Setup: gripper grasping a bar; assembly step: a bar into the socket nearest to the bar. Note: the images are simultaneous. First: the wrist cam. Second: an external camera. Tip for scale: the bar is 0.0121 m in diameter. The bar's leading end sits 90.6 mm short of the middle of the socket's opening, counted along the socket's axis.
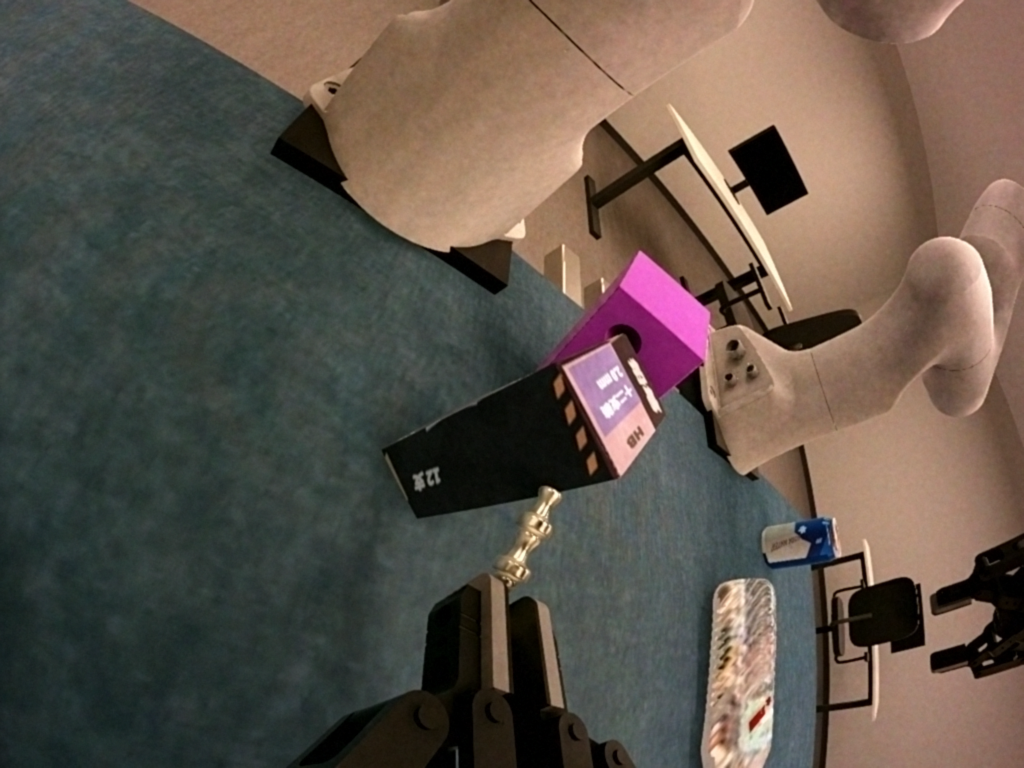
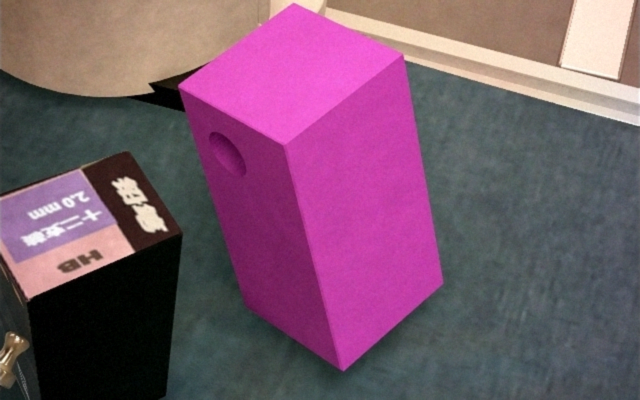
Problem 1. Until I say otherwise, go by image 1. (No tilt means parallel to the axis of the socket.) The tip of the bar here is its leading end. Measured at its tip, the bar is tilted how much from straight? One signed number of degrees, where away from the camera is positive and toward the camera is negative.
-22°
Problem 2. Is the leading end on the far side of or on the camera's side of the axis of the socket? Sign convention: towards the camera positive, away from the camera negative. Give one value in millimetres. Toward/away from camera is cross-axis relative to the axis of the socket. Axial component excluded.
-7
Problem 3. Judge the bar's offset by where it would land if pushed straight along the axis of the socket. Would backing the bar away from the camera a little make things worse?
Yes
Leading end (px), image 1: x=552, y=489
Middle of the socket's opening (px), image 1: x=622, y=341
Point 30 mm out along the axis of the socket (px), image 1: x=607, y=375
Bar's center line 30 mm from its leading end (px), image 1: x=510, y=571
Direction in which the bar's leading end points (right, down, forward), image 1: [0.46, -0.78, 0.43]
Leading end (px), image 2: x=21, y=335
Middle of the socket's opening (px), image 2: x=227, y=154
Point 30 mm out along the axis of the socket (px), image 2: x=159, y=205
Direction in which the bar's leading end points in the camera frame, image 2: [0.51, -0.83, 0.23]
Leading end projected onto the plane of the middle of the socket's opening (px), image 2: x=235, y=171
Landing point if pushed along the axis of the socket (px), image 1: x=617, y=352
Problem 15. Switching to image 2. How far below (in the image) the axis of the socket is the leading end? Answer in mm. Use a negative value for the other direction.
+6
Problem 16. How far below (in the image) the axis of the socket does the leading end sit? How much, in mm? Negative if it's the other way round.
+6
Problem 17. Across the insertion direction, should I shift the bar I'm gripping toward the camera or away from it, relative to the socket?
I should shift it toward the camera.
